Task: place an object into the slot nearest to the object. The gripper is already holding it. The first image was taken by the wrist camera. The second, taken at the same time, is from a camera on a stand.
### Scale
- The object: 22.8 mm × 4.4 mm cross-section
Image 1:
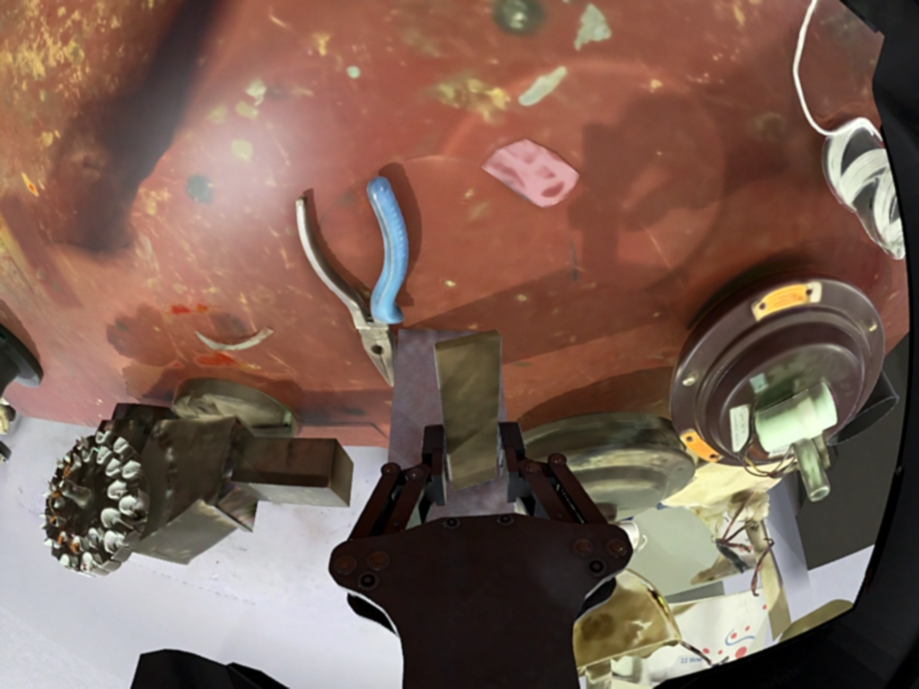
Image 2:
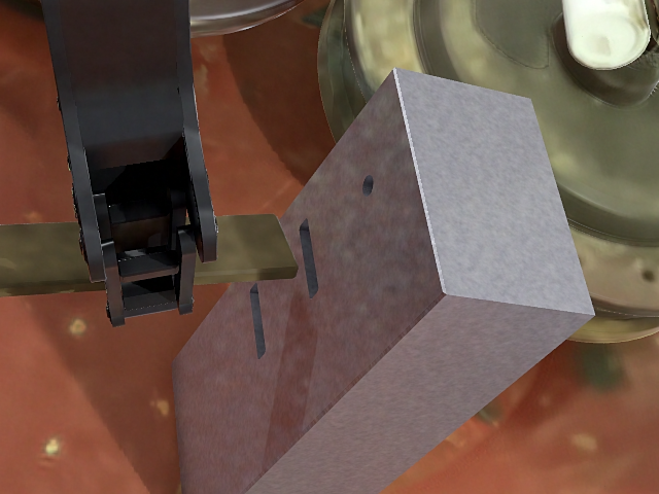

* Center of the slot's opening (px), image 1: (471, 479)
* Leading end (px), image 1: (473, 482)
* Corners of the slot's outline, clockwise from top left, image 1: (448, 474), (493, 474), (494, 484), (448, 484)
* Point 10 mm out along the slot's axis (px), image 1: (473, 473)
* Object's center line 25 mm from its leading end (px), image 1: (472, 456)
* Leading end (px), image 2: (286, 245)
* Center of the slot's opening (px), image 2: (308, 258)
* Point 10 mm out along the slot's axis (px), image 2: (275, 253)
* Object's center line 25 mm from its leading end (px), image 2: (196, 250)
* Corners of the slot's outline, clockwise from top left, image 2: (307, 216), (319, 290), (310, 300), (298, 227)
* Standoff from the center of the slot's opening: 9 mm
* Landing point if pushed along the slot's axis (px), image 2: (315, 249)
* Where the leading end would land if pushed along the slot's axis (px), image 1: (471, 487)

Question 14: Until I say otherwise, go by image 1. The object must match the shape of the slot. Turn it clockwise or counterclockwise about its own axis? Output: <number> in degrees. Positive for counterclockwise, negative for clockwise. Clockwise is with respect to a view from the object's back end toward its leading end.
-15

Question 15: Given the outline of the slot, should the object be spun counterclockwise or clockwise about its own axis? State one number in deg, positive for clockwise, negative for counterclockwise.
15

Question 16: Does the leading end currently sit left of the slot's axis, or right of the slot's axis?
Right

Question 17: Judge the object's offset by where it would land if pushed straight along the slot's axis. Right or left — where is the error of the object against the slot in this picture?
Right

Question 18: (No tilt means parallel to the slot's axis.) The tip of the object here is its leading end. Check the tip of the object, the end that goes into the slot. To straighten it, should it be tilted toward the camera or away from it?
Away from it

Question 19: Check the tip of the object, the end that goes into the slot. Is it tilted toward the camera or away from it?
Toward the camera

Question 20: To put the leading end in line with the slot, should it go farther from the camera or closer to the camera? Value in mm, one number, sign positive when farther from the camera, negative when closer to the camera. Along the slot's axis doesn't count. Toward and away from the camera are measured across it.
4

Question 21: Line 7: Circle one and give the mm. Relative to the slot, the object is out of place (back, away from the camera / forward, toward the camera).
Forward, toward the camera, 4 mm

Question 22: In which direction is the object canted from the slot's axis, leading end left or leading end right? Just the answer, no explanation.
Right

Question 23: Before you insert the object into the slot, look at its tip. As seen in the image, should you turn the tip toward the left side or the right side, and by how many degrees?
The left side, 9 degrees

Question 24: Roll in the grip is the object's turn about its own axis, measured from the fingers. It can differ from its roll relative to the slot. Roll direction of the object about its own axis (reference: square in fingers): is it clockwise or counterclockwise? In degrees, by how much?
15 degrees counterclockwise
